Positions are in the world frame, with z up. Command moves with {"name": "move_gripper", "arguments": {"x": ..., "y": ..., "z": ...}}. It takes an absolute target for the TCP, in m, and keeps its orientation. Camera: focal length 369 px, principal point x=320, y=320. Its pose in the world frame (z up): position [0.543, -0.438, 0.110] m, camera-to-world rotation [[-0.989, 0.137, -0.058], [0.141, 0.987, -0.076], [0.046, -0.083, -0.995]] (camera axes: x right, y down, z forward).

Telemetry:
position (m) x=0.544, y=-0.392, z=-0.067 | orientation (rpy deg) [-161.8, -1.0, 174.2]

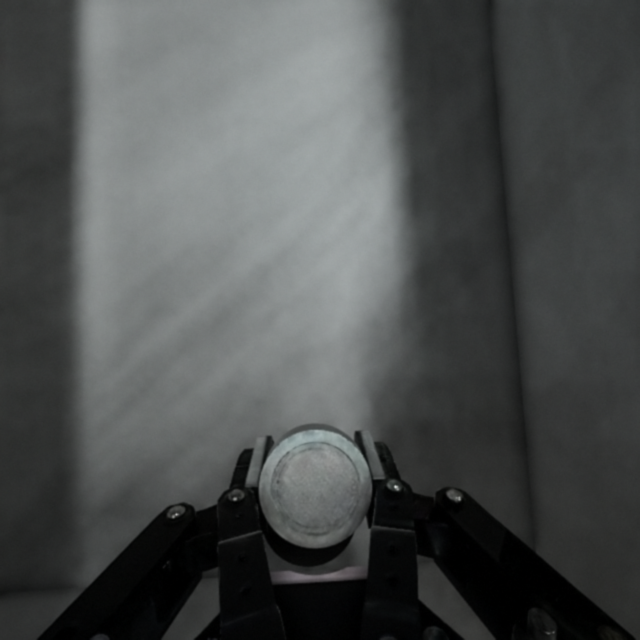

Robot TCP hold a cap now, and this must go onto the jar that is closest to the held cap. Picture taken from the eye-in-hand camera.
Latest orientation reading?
[-161.8, -1.0, 174.2]
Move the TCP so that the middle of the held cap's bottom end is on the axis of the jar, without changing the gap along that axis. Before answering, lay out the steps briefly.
Now at x=0.544, y=-0.392, z=-0.067
Move by x=0.005, y=0.020, z=0.000
x: 0.544 + 0.005 = 0.549
y: -0.392 + 0.020 = -0.372
z: -0.067 + 0.000 = -0.067
So: {"name": "move_gripper", "arguments": {"x": 0.549, "y": -0.372, "z": -0.067}}
